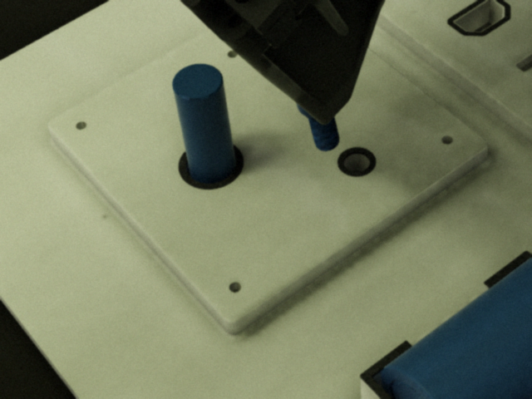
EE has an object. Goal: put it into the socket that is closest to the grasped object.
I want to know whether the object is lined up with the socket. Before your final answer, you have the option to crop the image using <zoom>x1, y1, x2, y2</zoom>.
<zoom>230, 80, 390, 240</zoom>
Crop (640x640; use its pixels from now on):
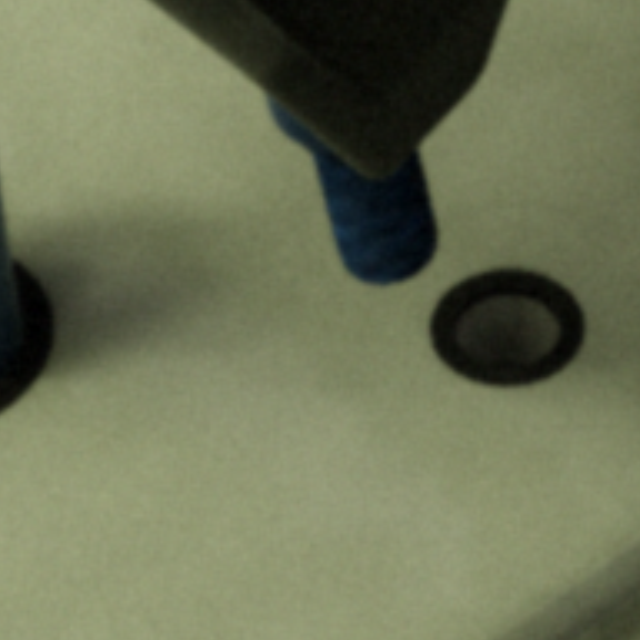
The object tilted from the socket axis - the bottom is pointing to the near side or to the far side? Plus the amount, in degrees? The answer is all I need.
far side, 4°
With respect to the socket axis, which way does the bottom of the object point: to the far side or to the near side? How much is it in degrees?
far side, 4°
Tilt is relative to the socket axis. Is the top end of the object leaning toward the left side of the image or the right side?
Left side
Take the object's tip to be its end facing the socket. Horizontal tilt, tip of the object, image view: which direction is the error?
Right
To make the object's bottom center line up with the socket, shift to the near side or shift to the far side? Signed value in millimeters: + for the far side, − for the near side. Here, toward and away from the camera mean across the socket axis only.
3
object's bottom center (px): (389, 244)
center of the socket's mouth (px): (507, 327)
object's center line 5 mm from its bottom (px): (379, 207)
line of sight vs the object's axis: 38°
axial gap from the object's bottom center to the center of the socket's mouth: 14 mm
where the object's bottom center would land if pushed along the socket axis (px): (394, 354)
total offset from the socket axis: 10 mm
